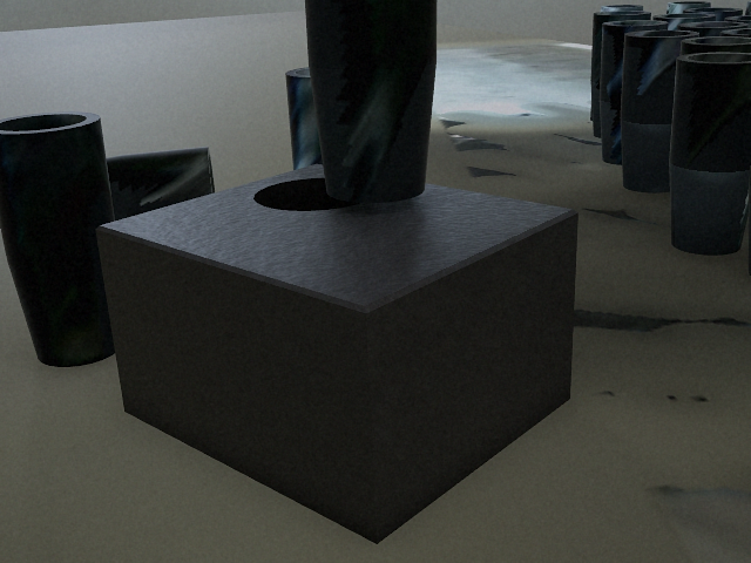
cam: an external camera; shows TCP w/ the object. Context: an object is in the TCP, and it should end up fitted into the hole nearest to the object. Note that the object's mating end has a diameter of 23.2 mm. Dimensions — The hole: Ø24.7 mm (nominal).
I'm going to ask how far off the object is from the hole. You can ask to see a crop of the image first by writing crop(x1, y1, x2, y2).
crop(130, 0, 560, 430)
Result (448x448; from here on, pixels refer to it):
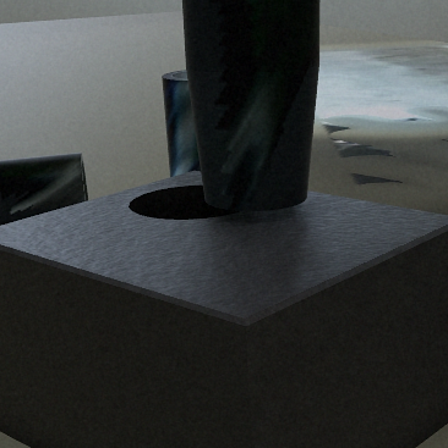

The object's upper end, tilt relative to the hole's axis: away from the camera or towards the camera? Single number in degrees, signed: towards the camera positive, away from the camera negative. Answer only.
-1

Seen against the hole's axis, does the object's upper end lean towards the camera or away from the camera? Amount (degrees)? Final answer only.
away, 1°

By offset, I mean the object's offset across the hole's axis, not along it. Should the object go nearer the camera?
No

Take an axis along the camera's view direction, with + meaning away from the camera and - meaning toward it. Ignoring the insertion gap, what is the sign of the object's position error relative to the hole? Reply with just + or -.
-

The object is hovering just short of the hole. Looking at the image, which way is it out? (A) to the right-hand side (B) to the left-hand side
A

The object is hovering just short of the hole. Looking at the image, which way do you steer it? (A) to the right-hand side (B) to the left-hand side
B

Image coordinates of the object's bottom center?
x=255, y=197

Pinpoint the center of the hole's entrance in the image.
x=193, y=201

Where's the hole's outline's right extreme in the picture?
x=258, y=197

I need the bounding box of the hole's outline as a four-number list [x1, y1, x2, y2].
[128, 185, 258, 219]

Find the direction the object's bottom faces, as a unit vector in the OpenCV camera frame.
[0.02, 0.94, 0.35]

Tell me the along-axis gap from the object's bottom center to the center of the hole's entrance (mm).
2.0 mm

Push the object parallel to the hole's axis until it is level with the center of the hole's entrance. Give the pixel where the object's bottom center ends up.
x=256, y=208

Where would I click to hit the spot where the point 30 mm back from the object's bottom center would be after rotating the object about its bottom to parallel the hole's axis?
x=248, y=29
